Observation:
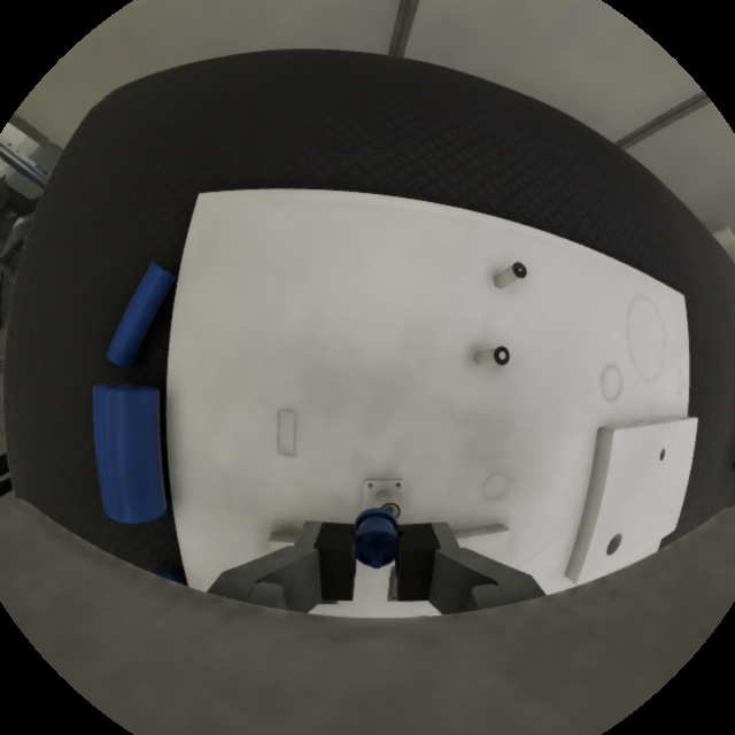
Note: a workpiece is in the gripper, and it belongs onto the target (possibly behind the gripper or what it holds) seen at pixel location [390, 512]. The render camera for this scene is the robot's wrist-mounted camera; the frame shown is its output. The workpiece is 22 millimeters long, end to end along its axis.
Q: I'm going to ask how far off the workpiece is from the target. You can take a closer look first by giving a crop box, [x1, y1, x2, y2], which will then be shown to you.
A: [310, 460, 430, 580]
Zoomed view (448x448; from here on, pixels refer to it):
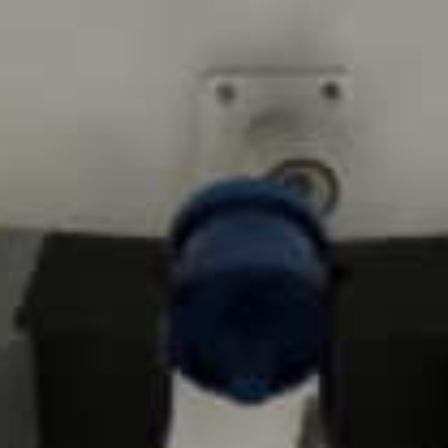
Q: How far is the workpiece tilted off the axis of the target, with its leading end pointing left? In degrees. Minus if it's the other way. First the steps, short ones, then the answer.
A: Leading end at (248, 245)
20 mm back along its center line: (249, 372)
If it were straight, that would be at (287, 368)
The difference has a component of 37.5 px left
At about 13.78 px/mm, that's 37.5 / 13.78 = 2.7 mm
Its back end leans asin(2.7 / 20) = 8° that way, so its leading end points right
=> -8
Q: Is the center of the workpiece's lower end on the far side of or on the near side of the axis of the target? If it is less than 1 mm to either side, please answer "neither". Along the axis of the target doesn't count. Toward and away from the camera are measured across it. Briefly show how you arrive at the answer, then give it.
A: Leading end at (248, 245), target at (300, 196)
Gap along the axis ≈ 17.2 mm
Pushed straight on, it lands at (224, 168)
Its miss has a component of 51.4 px to the near side
Scale that way ≈ 8.36 px/mm
Offset = 51.4 / 8.36 = 6.1 mm
=> near side
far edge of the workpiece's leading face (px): (273, 308)
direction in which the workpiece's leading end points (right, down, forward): [0.03, 0.02, 1.00]
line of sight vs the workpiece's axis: 29 deg
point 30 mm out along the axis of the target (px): (368, 347)
